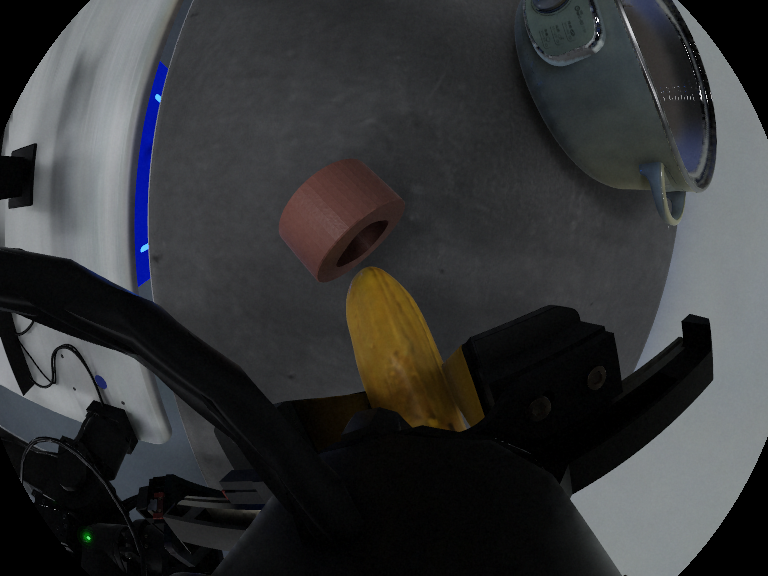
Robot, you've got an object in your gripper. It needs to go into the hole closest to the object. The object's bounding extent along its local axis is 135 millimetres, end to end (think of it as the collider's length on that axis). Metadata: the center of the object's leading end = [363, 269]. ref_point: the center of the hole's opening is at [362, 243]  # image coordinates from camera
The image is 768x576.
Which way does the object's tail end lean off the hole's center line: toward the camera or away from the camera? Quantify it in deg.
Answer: 10 deg toward

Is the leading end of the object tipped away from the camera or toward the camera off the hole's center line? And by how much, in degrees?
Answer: 10 deg away

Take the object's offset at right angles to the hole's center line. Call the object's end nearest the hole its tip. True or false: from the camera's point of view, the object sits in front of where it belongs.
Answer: True

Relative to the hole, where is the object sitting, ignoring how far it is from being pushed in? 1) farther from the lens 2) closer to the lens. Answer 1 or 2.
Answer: 2

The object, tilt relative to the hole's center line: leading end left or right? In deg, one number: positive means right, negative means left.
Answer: 20

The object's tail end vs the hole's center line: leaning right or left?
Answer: Left
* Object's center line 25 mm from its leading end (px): [382, 316]
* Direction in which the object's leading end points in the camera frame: [-0.36, -0.90, 0.25]
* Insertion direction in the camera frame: [-0.67, -0.73, 0.10]
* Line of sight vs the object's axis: 70 deg
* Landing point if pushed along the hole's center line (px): [348, 252]
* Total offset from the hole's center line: 10 mm
